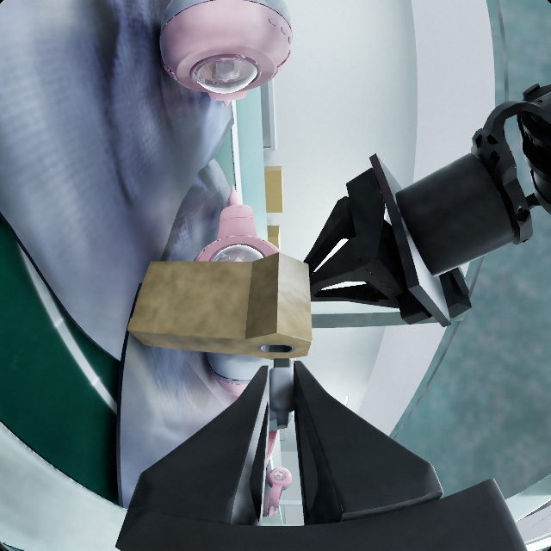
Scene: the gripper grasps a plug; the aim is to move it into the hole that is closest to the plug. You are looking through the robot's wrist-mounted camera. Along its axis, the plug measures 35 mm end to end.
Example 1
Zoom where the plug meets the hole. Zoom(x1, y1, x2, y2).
zoom(230, 320, 360, 450)
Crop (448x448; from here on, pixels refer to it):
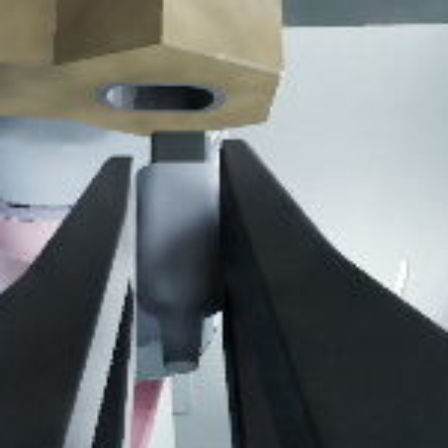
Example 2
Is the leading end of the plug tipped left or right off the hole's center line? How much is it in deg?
left, 1°
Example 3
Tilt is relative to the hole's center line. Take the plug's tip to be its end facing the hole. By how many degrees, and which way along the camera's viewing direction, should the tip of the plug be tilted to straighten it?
18° toward the camera
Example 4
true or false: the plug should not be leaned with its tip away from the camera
true
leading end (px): (180, 136)
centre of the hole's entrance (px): (160, 98)
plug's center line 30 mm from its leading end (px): (181, 333)
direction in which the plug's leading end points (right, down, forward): [0.01, -0.57, 0.82]
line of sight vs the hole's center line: 68°
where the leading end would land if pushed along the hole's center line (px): (181, 98)
